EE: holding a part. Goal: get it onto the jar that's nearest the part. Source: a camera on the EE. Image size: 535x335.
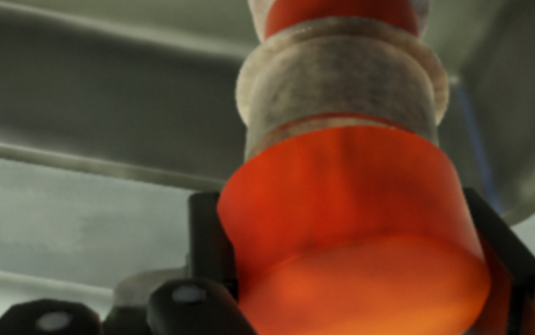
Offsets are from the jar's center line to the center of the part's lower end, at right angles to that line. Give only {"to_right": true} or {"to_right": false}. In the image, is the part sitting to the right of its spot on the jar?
{"to_right": false}
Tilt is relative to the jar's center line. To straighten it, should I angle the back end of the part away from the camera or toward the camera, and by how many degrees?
Toward the camera, 2 degrees
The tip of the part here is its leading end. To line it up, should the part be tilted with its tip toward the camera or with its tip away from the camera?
Tilt it 2° with its tip away from the camera.
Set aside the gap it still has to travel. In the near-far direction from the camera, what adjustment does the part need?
Move it farther from the camera.
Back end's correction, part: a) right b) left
b
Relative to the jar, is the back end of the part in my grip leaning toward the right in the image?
Yes
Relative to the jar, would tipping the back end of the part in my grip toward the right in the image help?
No
